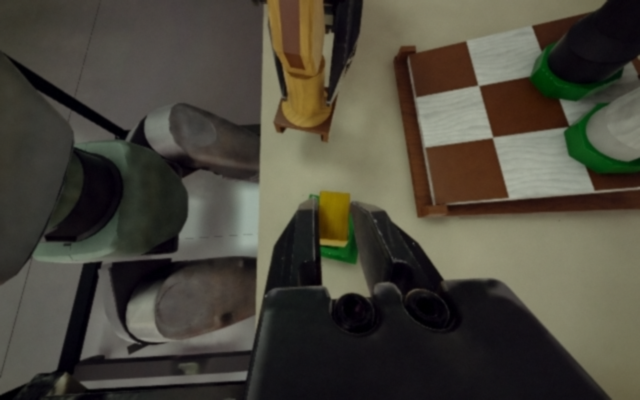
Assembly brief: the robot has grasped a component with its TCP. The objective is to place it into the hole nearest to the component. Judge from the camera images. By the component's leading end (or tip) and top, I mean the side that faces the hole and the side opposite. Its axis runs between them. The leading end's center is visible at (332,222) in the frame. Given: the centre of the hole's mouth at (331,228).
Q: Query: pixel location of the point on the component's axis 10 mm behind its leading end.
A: (333,217)

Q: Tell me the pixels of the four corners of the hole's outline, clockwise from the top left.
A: (324,207), (347,212), (340,251), (315,245)

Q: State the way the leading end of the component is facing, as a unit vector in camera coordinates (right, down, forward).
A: [0.01, 0.37, 0.93]

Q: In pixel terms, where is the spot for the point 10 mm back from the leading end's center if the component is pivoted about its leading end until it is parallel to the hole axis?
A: (333,219)

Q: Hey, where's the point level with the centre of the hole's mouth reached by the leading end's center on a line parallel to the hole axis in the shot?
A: (329,229)

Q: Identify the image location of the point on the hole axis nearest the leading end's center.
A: (335,222)

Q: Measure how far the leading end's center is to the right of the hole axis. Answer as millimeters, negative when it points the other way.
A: -2

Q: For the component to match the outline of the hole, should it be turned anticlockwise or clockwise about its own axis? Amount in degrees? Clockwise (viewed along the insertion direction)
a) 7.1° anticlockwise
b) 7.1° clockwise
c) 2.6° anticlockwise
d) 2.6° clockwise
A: b

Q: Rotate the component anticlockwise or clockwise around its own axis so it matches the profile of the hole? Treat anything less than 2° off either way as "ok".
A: Clockwise

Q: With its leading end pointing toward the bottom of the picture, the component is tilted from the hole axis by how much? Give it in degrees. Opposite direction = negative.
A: 7.5

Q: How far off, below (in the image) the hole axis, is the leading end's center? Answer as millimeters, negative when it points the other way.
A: 0

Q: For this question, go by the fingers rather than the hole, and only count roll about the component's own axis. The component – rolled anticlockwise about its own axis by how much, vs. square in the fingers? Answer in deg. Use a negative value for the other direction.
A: -8.0

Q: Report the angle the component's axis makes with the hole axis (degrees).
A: 7.5°
